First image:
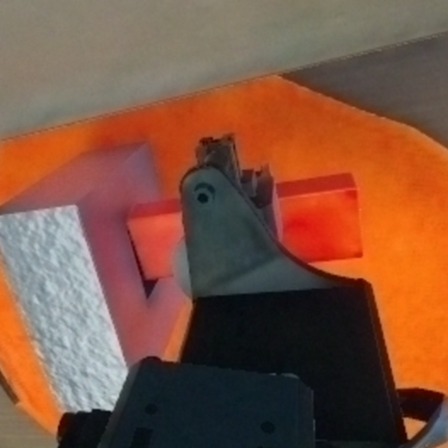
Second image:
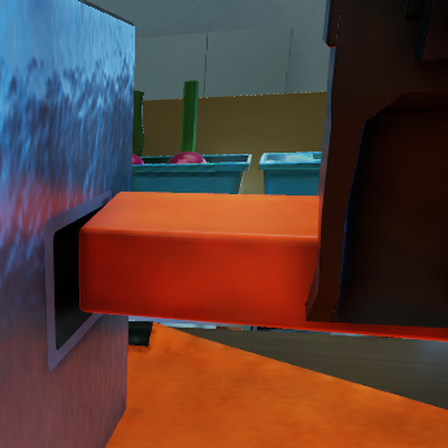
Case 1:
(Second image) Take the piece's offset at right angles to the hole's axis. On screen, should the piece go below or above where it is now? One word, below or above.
below

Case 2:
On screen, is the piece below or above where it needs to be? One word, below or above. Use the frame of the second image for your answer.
above

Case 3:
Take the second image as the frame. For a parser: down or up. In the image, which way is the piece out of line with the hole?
up

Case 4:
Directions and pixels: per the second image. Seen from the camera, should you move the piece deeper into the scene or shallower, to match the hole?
Shallower

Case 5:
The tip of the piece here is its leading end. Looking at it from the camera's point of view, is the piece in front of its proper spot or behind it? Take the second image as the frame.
behind
